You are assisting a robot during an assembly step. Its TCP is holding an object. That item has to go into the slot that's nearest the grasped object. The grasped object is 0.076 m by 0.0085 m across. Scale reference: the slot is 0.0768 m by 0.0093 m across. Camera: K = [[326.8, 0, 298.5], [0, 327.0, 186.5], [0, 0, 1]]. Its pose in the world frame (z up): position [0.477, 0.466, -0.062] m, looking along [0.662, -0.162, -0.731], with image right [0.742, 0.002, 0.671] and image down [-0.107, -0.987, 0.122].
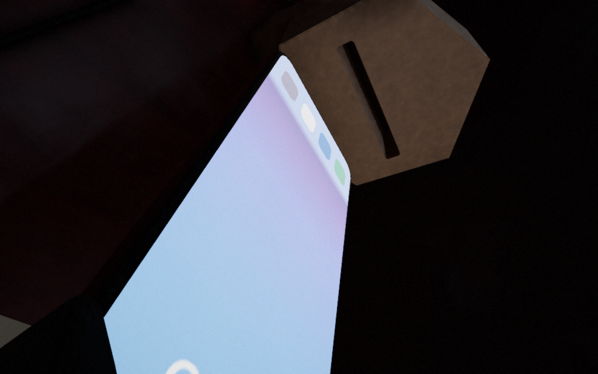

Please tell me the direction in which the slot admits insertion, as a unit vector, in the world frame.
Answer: [0.65, 0.54, -0.53]
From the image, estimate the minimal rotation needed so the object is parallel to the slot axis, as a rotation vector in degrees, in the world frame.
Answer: [0, 3, 3]
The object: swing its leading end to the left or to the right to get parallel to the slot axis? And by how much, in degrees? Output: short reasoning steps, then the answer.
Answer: Leading end at (314, 118)
50 mm back along its center line: (295, 179)
If it were straight, that would be at (302, 183)
The difference has a component of 6.9 px to the left
At about 2.53 px/mm, that's 6.9 / 2.53 = 2.7 mm
Its rear end leans asin(2.7 / 50) = 3° that way, so its leading end points to the right
Answer: left, 3°
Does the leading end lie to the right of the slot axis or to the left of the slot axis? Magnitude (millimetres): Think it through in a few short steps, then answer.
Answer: Leading end at (314, 118), slot at (371, 107)
Gap along the axis ≈ 25.1 mm
Pushed straight in, it lands at (318, 95)
Its miss has a component of 53.4 px to the left
Scale that way ≈ 1.79 px/mm
Offset = 53.4 / 1.79 = 29.8 mm
Answer: left, 29.8 mm
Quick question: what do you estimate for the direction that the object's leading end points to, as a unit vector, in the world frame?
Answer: [0.70, 0.50, -0.50]
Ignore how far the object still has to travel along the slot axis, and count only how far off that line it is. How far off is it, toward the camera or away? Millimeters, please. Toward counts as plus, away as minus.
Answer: +6.9 mm
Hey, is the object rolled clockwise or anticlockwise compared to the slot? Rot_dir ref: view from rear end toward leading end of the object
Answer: anticlockwise
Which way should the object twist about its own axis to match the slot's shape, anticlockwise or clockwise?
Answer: clockwise
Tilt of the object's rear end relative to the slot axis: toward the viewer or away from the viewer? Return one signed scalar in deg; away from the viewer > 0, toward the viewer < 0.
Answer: -3
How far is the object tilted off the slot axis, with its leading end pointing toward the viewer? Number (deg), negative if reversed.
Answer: -3
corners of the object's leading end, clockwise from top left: (272, 61), (287, 53), (350, 165), (336, 170)
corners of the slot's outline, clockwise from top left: (335, 48), (352, 39), (400, 154), (386, 159)
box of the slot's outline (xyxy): [335, 39, 400, 159]
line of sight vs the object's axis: 29°
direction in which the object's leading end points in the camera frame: [0.18, -0.63, 0.75]
